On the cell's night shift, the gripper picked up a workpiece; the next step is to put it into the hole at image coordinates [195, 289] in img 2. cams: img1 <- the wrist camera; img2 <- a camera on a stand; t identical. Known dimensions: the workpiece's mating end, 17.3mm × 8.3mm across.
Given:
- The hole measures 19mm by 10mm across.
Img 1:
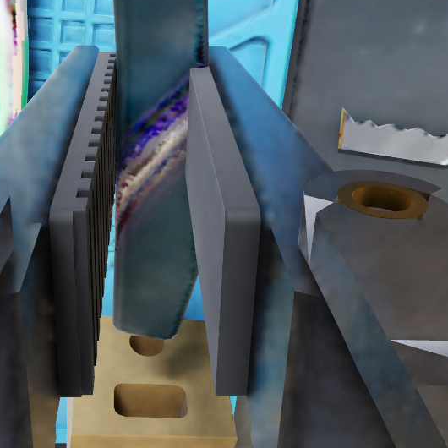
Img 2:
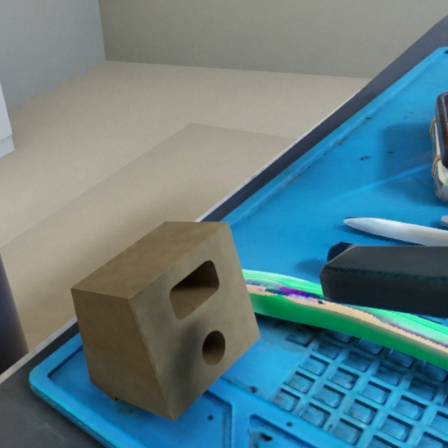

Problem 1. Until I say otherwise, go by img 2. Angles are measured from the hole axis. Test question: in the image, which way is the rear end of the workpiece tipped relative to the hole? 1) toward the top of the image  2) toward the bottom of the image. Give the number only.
1

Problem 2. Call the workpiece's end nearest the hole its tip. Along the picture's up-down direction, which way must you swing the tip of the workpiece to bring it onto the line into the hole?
Upward

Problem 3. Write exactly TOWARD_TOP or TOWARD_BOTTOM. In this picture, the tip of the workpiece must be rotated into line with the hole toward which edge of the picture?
TOWARD_TOP

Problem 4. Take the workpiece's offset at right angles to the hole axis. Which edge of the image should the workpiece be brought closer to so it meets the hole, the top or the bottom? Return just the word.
bottom

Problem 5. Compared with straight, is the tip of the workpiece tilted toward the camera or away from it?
The tip is tilted 7° toward the camera.

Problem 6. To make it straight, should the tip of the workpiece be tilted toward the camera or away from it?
The tip should be tilted 7° away from the camera.

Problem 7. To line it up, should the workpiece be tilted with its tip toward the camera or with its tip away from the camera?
Tilt it 7° with its tip away from the camera.

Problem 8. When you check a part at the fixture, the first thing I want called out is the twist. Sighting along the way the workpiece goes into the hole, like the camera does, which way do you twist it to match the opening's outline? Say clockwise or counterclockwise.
counterclockwise

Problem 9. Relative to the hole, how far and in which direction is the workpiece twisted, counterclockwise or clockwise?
It's twisted 5° clockwise.
